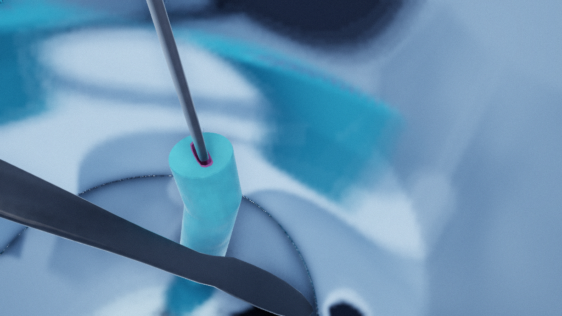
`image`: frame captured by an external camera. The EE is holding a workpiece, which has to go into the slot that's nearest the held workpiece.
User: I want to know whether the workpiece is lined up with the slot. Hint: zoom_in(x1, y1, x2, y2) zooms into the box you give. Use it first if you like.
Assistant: zoom_in(110, 50, 280, 220)
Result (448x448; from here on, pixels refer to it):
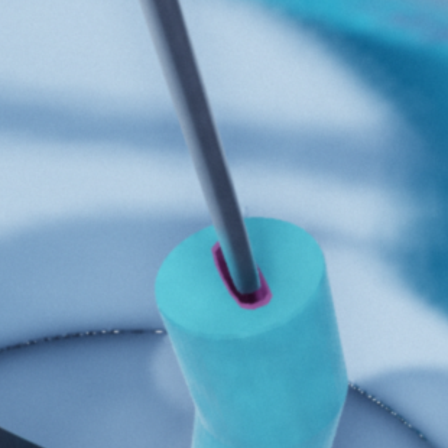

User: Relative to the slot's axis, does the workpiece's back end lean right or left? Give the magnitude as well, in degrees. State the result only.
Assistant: Left, 1.3°

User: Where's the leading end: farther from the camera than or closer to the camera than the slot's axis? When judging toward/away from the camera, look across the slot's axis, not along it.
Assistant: Closer

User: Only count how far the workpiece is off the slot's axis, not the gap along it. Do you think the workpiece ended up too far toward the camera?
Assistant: Yes
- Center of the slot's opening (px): (239, 272)
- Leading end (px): (245, 282)
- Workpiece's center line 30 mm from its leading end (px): (177, 62)
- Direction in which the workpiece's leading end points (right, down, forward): [0.07, 0.71, 0.70]
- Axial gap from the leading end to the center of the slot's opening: 0.7 mm
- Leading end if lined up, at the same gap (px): (238, 268)
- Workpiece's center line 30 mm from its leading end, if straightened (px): (184, 61)
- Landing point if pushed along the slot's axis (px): (246, 286)
